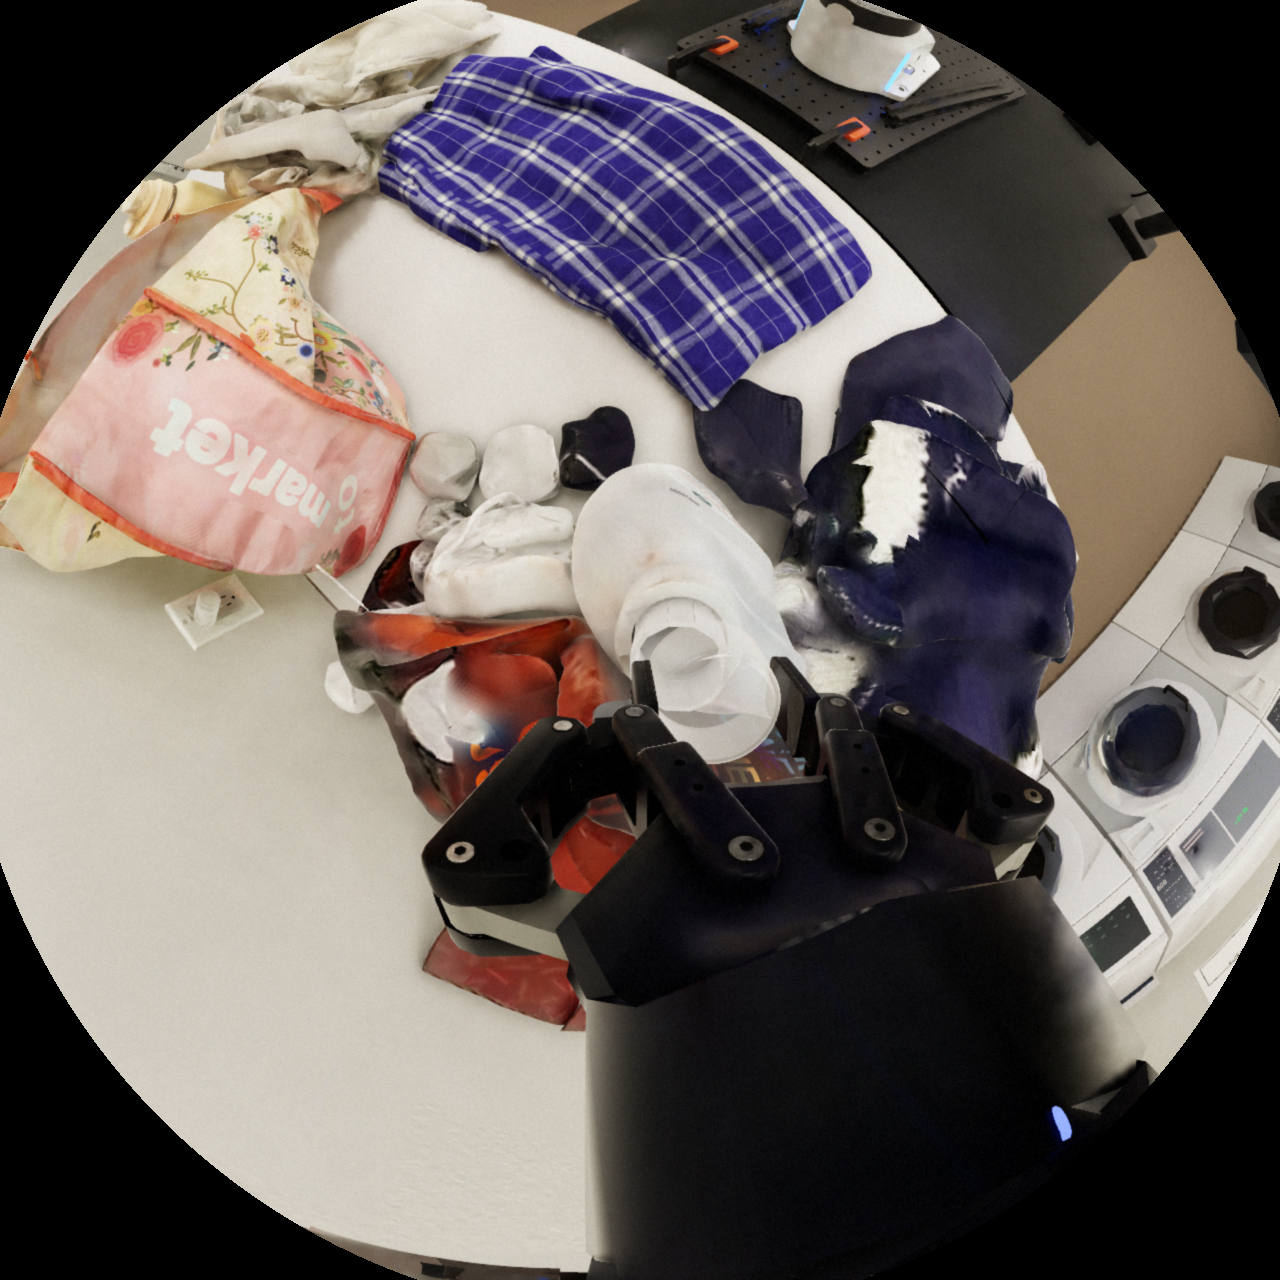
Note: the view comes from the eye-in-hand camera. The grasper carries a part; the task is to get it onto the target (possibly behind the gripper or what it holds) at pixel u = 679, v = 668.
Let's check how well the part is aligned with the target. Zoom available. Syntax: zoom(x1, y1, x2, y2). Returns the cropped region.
zoom(600, 540, 860, 800)
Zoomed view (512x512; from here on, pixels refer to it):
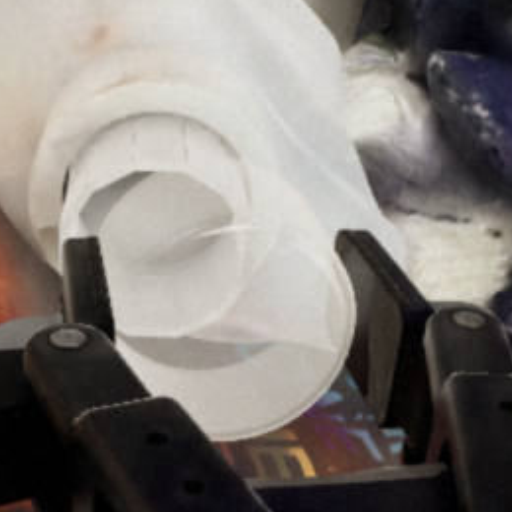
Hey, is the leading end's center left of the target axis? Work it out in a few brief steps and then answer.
Leading end at (208, 271), target at (156, 253)
Gap along the axis ≈ 8.2 mm
Pushed straight on, it lands at (206, 252)
Its miss has a component of 49.9 px right
Scale that way ≈ 5.02 px/mm
Offset = 49.9 / 5.02 = 9.9 mm
Answer: No
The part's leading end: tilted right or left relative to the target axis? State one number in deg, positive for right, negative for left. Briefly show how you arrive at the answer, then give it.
Leading end at (208, 271)
20 mm back along its center line: (228, 321)
If it were straight, that would be at (214, 324)
The difference has a component of 14.1 px right
At about 5.81 px/mm, that's 14.1 / 5.81 = 2.4 mm
Its tail end leans asin(2.4 / 20) = 7° that way, so its leading end points left
Answer: -7
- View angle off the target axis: 26 degrees
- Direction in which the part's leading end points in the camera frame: [-0.04, -0.36, 0.93]
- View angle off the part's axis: 28 degrees
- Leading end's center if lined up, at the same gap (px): (156, 272)
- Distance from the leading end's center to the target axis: 10.0 mm
